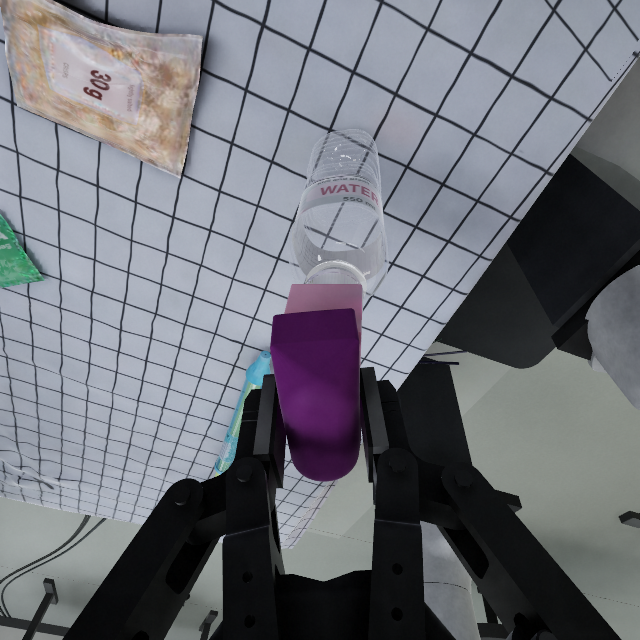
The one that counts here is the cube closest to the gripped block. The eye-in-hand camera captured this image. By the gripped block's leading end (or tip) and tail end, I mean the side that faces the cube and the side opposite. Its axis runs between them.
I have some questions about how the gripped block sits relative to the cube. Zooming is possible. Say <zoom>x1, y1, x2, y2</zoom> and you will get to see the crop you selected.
<zoom>240, 310, 430, 500</zoom>
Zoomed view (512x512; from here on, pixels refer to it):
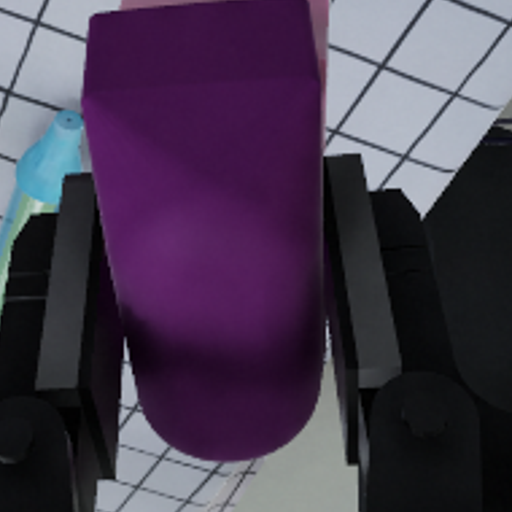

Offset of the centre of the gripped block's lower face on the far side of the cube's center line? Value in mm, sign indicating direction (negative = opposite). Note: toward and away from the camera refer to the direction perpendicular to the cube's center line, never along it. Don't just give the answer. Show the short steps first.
Leading end at (214, 153), cube at (219, 142)
Gap along the axis ≈ 2.2 mm
Pushed straight on, it lands at (215, 143)
Its miss has a component of 1.2 px farther from the camera
Scale that way ≈ 4.39 px/mm
Offset = 1.2 / 4.39 = 0.3 mm
=> +0.3

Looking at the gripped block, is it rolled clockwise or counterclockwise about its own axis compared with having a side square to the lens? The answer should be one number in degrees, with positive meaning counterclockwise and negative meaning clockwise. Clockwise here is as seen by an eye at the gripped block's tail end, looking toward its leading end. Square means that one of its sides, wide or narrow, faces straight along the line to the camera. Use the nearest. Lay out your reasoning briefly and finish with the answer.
Across its leading end, its midline runs from (116, 160) to (313, 146)
Square to the camera, that would run from (115, 156) to (313, 150)
So it's rolled about 3° counterclockwise
=> +3

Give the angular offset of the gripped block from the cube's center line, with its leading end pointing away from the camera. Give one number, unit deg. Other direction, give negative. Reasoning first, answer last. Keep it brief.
Leading end at (214, 153)
30 mm back along its center line: (218, 315)
If it were straight, that would be at (197, 313)
The difference has a component of 0.4 px farther from the camera
At about 4.36 px/mm, that's 0.4 / 4.36 = 0.1 mm
Its tail end leans asin(0.1 / 30) = 0° that way
=> 0

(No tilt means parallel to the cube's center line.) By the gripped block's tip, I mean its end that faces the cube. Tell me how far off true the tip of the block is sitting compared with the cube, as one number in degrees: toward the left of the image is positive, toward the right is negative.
6°

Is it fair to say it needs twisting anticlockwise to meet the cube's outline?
No

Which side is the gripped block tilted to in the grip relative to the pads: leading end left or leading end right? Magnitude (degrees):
0°

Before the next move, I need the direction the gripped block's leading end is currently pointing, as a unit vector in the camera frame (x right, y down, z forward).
[-0.02, -0.65, 0.76]

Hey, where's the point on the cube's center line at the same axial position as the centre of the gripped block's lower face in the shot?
(218, 152)
